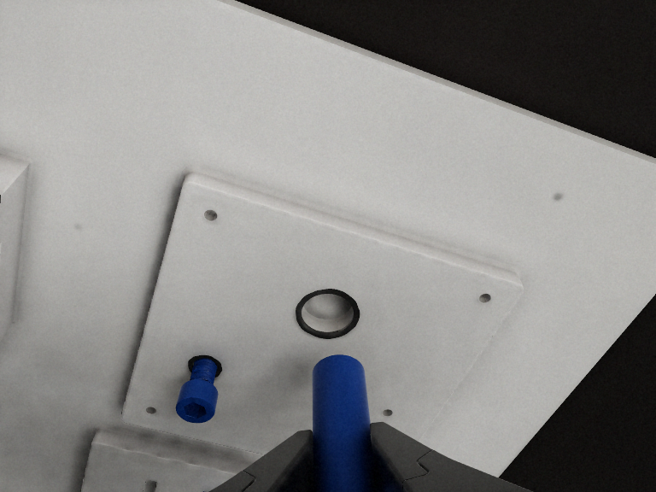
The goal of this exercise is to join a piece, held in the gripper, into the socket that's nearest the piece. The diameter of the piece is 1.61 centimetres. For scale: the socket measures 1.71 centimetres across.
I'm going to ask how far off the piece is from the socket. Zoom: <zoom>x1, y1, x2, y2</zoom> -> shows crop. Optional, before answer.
<zoom>190, 152, 530, 492</zoom>
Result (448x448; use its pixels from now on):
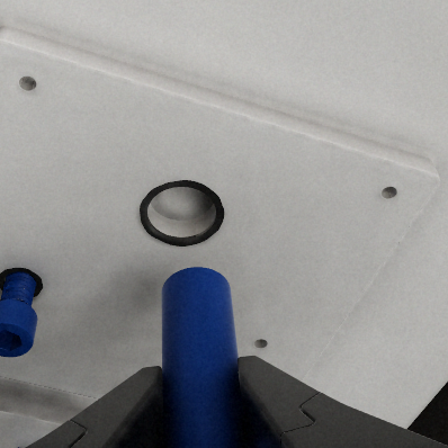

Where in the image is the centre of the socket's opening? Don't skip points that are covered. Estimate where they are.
(181,213)

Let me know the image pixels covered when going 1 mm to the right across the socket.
4.0

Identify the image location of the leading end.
(196,291)

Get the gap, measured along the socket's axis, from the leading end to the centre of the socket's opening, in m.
0.0199

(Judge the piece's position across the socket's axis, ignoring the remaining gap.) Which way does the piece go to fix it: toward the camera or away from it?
Toward the camera, 6.7 mm.

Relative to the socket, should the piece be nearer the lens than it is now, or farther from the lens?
Nearer

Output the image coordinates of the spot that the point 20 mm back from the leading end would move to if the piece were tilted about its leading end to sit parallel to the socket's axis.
(197,361)

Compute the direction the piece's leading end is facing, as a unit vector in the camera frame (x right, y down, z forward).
[-0.03, -0.53, 0.85]

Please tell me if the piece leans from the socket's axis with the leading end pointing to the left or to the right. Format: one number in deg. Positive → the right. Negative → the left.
-2

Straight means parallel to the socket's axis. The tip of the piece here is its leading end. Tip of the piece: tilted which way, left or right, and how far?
2° to the left

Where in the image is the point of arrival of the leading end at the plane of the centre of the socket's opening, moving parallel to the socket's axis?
(194,233)

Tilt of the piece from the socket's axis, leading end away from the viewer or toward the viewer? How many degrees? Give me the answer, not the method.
2 deg away

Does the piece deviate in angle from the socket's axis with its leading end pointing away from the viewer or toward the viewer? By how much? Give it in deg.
2 deg away

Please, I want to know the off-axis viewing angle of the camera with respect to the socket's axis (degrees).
41

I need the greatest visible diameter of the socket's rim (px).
69

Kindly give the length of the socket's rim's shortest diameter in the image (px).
52

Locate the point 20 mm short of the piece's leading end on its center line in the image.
(200,358)

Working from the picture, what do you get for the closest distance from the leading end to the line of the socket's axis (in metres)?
0.0075
